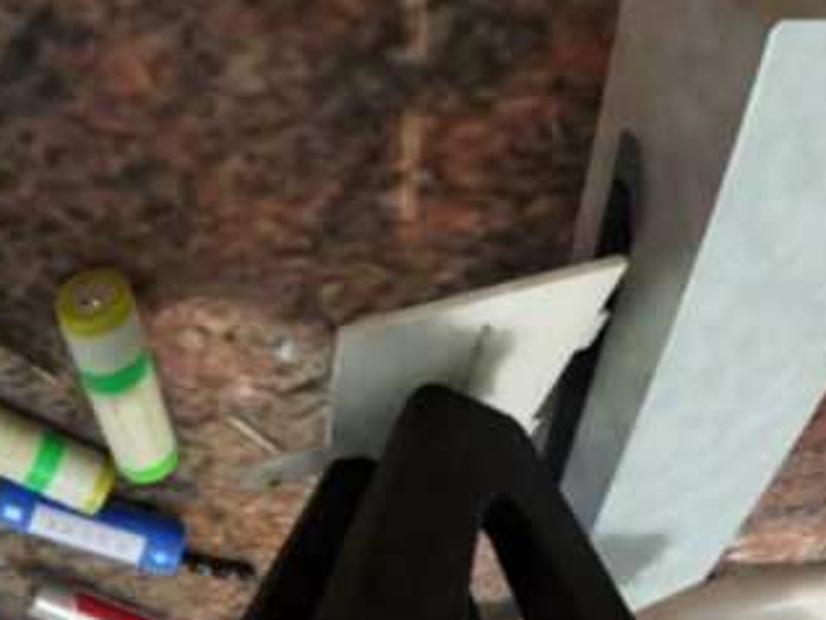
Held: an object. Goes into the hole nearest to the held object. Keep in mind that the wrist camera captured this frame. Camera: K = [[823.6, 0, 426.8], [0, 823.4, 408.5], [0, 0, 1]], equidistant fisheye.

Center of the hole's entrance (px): x=579, y=372
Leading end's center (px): x=562, y=382
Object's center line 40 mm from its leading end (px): x=272, y=472
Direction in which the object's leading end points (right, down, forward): [0.91, -0.28, 0.30]
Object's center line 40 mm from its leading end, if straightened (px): x=271, y=471
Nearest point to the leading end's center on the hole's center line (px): x=569, y=375
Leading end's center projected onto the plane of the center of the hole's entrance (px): x=572, y=379

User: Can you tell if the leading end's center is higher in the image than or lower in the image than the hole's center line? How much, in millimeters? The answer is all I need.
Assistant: Lower, 0.7 mm

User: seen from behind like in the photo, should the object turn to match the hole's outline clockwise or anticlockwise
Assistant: anticlockwise

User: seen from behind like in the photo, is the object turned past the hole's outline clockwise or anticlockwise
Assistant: clockwise

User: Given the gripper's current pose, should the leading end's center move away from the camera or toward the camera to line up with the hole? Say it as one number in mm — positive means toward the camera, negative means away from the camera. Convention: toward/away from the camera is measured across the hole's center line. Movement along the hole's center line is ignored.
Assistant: +2.6

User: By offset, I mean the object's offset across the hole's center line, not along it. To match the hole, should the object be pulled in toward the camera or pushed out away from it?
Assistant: Pulled in

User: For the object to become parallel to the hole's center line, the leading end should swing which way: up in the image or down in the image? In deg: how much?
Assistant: 0°

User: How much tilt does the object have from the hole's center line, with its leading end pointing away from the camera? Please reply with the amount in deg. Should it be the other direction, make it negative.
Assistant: +1
